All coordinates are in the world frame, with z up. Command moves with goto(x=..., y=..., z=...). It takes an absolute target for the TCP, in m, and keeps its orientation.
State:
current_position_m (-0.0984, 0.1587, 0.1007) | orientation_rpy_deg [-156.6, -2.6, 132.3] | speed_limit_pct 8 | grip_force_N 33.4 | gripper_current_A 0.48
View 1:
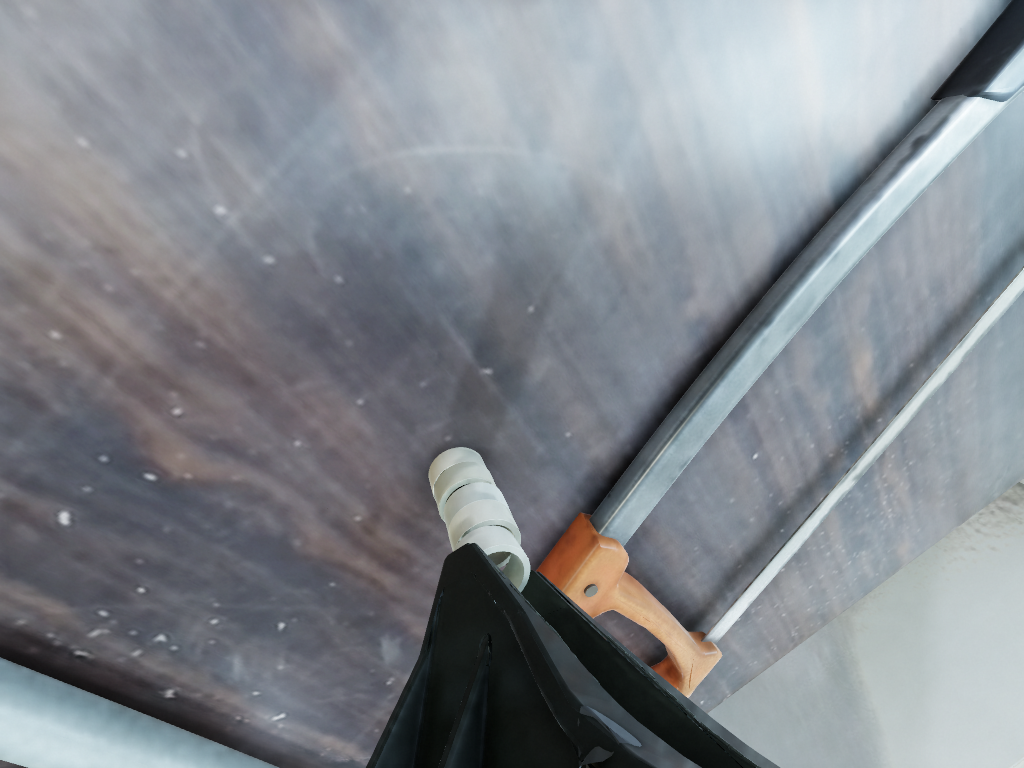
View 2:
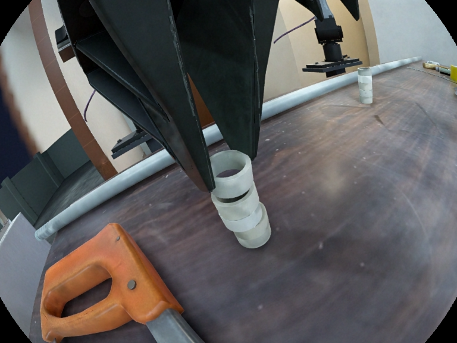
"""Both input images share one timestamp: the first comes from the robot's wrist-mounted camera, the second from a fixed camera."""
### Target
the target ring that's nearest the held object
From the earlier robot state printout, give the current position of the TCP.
(-0.0984, 0.1587, 0.1007)

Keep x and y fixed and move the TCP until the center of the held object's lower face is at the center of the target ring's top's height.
goto(x=-0.0984, y=0.1587, z=0.0977)
